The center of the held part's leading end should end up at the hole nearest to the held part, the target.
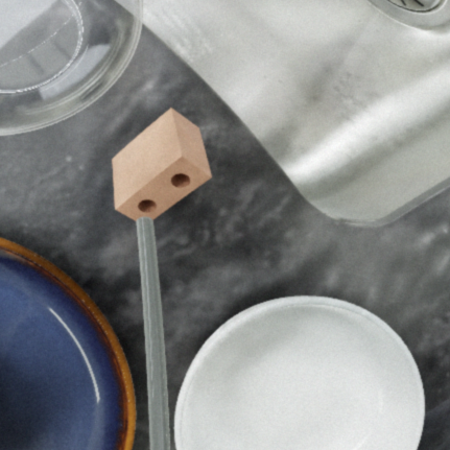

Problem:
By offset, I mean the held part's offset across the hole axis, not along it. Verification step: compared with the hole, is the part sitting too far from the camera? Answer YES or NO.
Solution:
YES
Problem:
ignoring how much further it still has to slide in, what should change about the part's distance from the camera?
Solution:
make it closer
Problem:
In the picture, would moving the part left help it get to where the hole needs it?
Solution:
No
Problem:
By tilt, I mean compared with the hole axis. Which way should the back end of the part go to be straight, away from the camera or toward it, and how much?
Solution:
Toward the camera, 6 degrees.
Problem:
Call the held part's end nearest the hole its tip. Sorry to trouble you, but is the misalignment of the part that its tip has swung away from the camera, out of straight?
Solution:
No
